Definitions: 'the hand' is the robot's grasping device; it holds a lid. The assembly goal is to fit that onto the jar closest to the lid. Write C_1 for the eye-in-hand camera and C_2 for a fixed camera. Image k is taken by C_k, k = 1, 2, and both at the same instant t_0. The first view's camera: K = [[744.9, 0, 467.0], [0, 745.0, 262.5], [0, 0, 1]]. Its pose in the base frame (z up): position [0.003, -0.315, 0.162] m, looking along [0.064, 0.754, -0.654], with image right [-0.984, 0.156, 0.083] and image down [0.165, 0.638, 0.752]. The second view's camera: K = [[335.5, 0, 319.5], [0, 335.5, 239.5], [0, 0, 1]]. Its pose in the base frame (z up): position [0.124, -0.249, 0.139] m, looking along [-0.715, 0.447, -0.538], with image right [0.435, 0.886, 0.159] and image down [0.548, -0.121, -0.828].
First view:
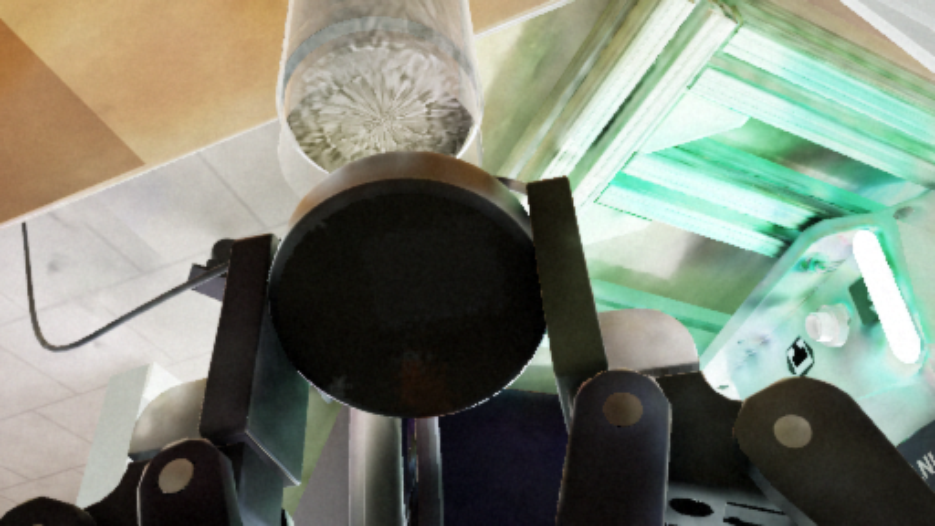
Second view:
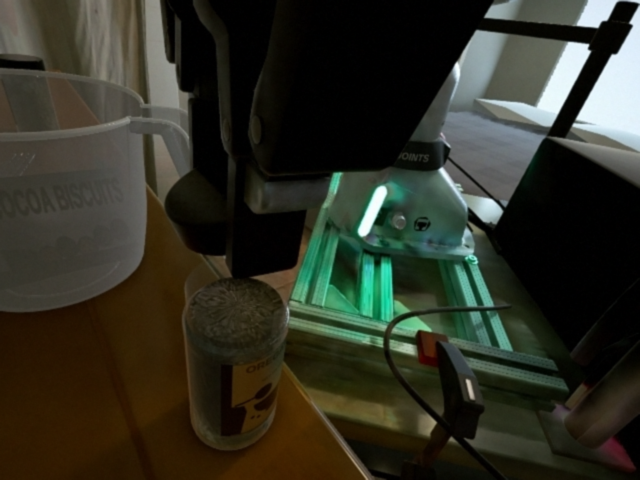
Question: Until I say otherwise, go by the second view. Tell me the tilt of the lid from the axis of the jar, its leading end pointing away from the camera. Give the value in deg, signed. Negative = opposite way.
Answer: 5.7

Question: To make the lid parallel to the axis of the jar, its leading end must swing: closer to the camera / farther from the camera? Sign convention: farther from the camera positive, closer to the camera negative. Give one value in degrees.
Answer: -5.7
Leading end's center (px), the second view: (241, 212)
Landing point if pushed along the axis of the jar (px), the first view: (405, 121)

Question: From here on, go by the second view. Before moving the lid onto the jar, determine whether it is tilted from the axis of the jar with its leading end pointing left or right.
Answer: Right
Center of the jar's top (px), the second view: (238, 305)
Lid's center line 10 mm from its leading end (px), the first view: (410, 304)
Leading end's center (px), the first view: (412, 273)
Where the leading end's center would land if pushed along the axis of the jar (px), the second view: (238, 297)
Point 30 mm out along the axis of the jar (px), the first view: (383, 224)

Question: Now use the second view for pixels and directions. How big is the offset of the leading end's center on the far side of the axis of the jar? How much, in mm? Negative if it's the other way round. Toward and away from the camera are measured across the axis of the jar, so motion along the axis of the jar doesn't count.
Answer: 4.9

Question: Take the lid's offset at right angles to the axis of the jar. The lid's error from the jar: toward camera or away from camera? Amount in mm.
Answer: Away from camera, 4.9 mm.
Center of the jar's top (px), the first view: (382, 120)
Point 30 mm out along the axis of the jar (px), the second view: (240, 246)
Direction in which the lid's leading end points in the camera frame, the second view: [0.15, 0.74, 0.66]
